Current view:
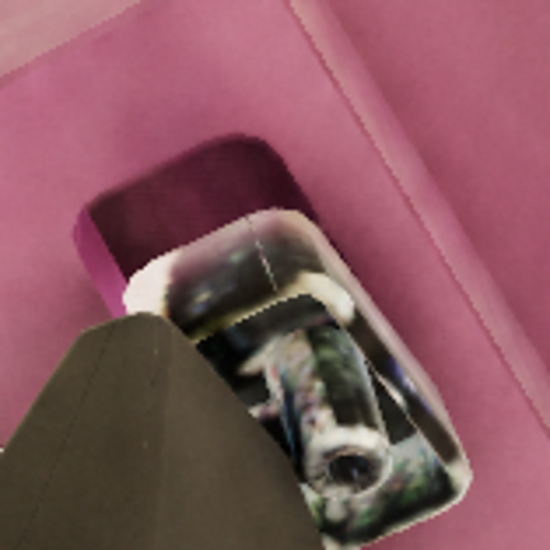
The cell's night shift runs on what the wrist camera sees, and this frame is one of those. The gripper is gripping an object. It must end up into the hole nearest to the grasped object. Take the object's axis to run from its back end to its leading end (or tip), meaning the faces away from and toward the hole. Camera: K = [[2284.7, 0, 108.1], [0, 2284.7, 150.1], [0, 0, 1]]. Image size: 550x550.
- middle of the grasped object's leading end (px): (283, 341)
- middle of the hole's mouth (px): (240, 309)
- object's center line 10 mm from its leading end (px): (315, 475)
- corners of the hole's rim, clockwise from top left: (43, 222), (253, 114), (429, 393), (227, 488)
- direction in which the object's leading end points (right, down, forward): [-0.10, -0.60, 0.80]
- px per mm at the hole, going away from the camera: 15.7
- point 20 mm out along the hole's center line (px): (257, 534)
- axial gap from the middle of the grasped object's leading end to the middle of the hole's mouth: 4.1 mm
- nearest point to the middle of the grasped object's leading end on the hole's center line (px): (243, 349)
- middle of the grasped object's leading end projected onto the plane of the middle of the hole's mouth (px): (279, 301)
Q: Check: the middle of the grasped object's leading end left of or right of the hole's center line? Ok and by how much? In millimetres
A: 2.2 mm right
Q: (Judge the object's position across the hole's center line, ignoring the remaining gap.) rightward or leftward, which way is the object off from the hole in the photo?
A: rightward
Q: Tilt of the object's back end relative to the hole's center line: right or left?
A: right
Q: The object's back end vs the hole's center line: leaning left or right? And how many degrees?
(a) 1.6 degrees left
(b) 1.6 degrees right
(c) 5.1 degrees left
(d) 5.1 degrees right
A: d
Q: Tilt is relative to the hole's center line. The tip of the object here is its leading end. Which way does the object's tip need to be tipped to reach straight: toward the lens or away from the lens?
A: Away from the lens, by 9.8°.
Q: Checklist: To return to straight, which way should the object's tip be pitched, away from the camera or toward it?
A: The tip should be pitched 9.8° away from the camera.
